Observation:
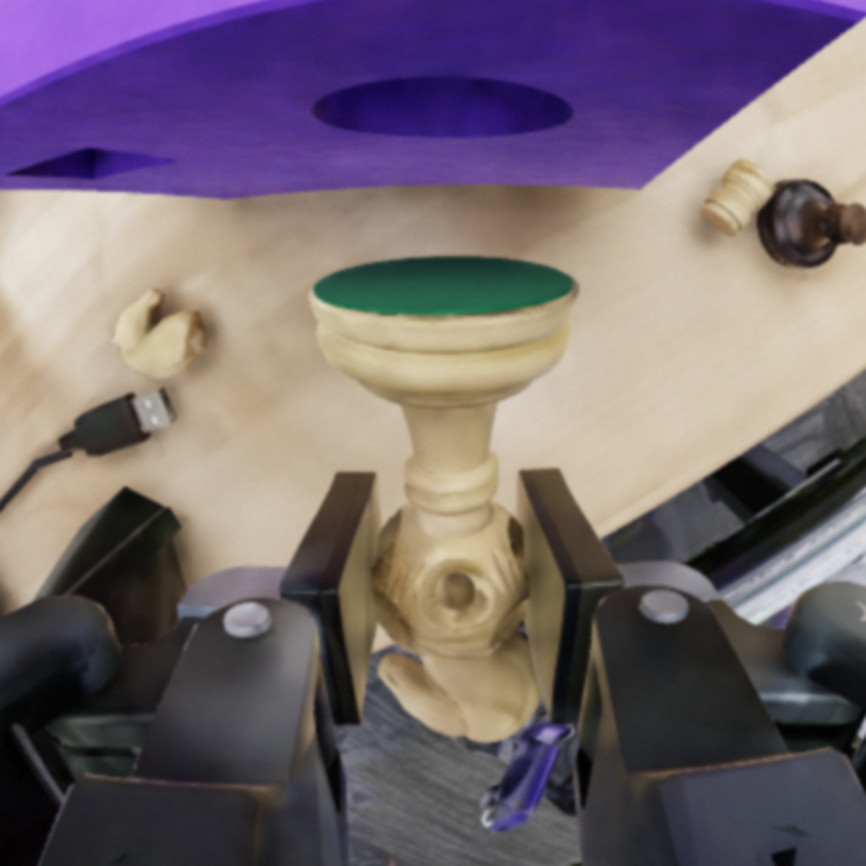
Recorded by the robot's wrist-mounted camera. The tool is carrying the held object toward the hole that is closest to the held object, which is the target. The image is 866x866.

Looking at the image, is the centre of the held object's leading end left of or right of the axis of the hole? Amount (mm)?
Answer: right, 0.4 mm
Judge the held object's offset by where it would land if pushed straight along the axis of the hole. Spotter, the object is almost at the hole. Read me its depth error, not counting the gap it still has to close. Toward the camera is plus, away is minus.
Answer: +4.9 mm
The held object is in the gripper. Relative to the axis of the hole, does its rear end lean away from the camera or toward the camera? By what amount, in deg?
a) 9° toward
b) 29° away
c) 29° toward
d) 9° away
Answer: d
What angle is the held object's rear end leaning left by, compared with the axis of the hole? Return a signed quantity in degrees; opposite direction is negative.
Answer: -1
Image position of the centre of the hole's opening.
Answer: [442, 113]
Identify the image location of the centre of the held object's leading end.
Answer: [443, 276]
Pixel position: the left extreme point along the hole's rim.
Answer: [314, 117]
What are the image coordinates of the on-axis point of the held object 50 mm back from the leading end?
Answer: [454, 600]
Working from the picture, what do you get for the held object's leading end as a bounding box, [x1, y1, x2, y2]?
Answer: [309, 254, 579, 310]
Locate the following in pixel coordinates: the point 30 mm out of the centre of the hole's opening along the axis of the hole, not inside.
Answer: [439, 349]
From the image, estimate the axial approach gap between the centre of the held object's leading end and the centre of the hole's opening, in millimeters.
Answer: 20.5 mm
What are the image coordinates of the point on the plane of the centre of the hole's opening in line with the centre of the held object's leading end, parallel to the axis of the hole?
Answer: [446, 103]
